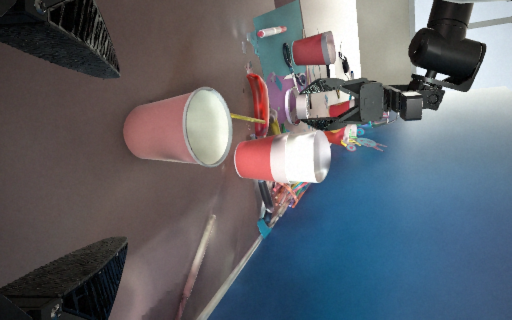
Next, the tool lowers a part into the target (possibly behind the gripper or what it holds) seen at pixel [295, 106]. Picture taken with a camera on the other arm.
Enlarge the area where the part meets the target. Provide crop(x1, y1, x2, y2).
crop(250, 50, 350, 150)
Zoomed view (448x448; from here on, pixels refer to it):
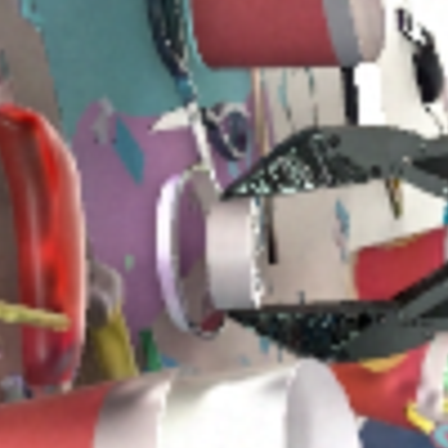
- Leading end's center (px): (214, 255)
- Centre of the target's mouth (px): (205, 252)
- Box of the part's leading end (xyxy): [206, 201, 220, 308]
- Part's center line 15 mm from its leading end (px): (244, 253)
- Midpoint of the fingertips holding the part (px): (216, 256)
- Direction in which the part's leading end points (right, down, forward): [-0.97, 0.02, 0.25]
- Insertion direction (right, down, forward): [-0.90, 0.02, 0.43]
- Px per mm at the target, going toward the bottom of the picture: 2.1
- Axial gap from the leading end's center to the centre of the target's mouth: 6 mm
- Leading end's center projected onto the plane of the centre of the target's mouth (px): (203, 256)

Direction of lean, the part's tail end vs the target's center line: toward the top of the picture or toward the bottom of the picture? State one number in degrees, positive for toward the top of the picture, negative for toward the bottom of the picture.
-1.7

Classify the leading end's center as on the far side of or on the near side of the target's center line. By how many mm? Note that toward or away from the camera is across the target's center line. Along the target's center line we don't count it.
Unclear from this view: somewhere between 14 mm to the near side and 14 mm to the far side. A closer look or another angle would help.

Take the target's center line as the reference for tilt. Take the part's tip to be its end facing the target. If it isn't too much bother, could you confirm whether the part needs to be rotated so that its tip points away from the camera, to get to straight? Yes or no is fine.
Yes
